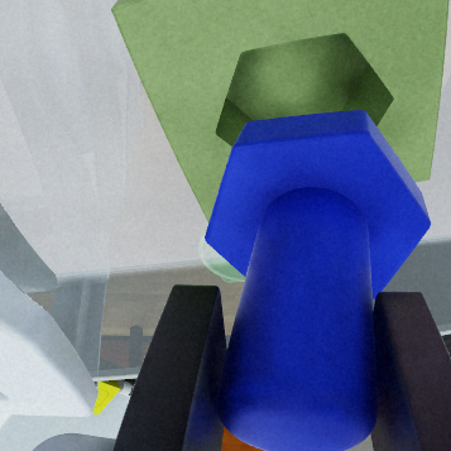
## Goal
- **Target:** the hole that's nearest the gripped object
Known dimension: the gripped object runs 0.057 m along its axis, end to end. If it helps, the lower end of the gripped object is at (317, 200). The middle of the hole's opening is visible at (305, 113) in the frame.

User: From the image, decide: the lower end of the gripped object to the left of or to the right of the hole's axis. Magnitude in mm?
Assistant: left, 2.7 mm

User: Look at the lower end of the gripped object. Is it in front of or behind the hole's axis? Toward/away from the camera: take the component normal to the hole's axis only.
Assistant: behind

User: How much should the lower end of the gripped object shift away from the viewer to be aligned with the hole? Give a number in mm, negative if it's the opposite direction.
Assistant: -1.8

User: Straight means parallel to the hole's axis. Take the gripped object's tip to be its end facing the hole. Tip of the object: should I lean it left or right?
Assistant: Left.

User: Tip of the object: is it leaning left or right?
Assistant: Right.

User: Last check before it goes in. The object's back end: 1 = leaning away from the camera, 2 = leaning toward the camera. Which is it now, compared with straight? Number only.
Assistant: 2

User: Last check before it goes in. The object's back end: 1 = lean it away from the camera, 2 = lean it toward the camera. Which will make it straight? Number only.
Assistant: 1

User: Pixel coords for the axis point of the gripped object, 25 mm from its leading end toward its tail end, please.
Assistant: (309, 273)

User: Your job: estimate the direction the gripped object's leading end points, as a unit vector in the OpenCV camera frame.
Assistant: [0.05, -0.65, 0.76]

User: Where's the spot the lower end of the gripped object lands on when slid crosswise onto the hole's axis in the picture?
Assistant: (326, 192)

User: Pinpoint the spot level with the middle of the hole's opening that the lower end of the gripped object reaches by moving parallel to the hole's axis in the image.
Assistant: (297, 120)

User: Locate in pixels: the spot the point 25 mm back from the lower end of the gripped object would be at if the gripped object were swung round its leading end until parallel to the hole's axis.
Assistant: (338, 291)
